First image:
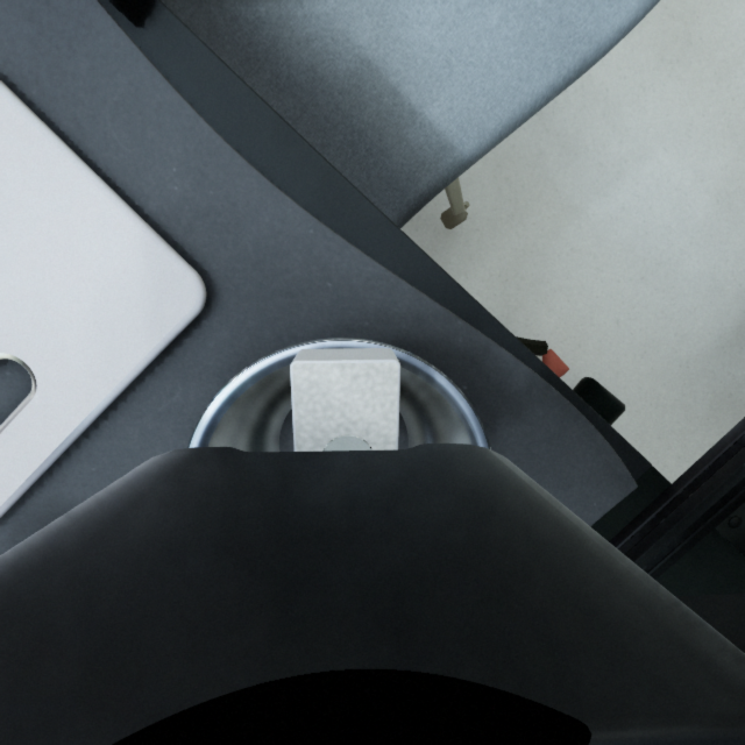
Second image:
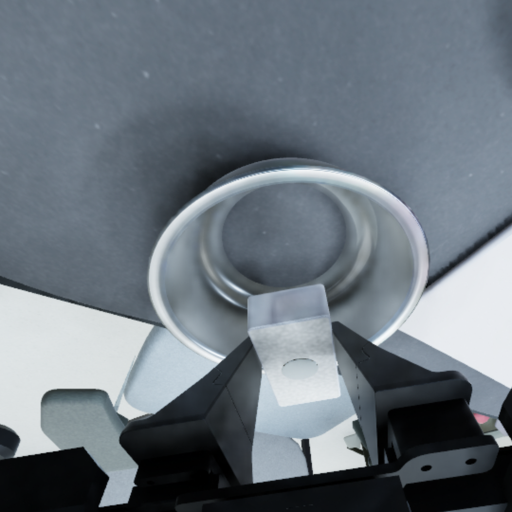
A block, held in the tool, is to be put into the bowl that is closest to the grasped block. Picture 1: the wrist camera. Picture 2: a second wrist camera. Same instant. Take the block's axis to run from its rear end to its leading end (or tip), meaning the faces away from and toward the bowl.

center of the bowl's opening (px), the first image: (343,492)
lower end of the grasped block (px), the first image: (346,434)
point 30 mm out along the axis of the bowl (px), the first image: (341,539)
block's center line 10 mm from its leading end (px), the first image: (346,445)
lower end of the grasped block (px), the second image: (297,336)
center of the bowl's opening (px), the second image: (291,299)
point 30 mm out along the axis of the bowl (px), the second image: (297,349)
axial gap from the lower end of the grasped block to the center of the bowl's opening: 2 mm
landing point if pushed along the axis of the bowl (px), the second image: (296,334)
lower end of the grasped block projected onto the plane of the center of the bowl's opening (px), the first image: (346,433)
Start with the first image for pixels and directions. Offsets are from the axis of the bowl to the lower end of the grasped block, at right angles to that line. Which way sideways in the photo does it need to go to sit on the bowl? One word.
left
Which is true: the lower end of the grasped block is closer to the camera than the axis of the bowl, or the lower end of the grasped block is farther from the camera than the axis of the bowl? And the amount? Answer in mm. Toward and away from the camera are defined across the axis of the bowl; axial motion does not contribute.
closer, 27 mm
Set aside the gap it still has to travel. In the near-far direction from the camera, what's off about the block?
It's too near the camera.
